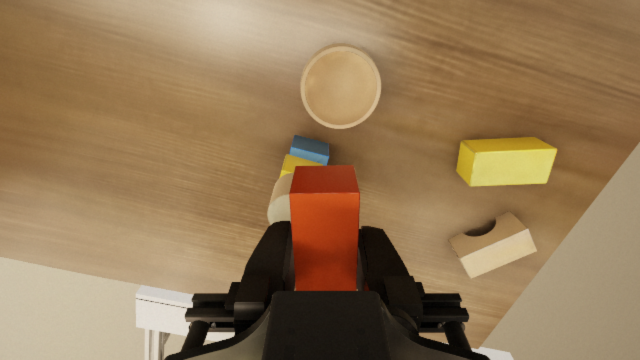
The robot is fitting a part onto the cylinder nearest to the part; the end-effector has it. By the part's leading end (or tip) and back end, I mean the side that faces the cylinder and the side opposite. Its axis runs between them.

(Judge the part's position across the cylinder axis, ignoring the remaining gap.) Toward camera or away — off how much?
12 mm toward the camera.
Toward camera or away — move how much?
12 mm away from the camera.
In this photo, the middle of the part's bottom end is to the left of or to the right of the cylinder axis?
right
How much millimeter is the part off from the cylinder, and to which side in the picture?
19 mm to the right
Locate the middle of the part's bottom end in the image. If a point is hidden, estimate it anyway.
(325, 217)
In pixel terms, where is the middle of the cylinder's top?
(291, 216)
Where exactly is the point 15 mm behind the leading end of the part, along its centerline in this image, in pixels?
(325, 234)
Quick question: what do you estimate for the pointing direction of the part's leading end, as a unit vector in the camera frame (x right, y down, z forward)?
[0.00, -0.42, 0.91]
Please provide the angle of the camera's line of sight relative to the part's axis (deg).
32.3 degrees
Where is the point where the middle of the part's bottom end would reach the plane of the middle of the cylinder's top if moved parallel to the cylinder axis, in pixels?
(325, 202)
